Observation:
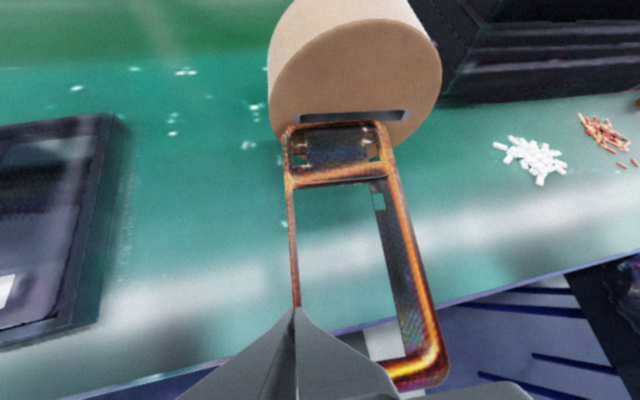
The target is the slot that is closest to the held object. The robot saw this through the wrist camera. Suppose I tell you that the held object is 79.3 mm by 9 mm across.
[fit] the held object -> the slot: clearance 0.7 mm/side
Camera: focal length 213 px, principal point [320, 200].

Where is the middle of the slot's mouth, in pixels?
[352, 117]
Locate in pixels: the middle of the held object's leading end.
[332, 124]
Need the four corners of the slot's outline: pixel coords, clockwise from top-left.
[299, 114], [406, 109], [400, 120], [299, 125]
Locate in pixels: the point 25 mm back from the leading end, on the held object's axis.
[337, 152]
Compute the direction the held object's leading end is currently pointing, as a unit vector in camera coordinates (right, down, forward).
[-0.12, -0.93, 0.34]
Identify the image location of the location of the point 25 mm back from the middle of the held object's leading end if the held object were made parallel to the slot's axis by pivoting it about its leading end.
[338, 150]
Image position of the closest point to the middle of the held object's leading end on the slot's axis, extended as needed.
[353, 118]
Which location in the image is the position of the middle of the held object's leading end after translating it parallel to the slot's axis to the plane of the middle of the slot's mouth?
[332, 124]
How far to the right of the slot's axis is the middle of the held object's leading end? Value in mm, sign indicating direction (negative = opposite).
-15.9
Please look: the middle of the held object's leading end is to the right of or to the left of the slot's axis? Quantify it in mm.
15.9 mm left
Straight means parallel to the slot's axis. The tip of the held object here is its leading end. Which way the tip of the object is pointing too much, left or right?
It points too much to the right.
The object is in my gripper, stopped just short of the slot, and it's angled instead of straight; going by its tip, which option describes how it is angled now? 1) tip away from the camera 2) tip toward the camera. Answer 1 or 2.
2
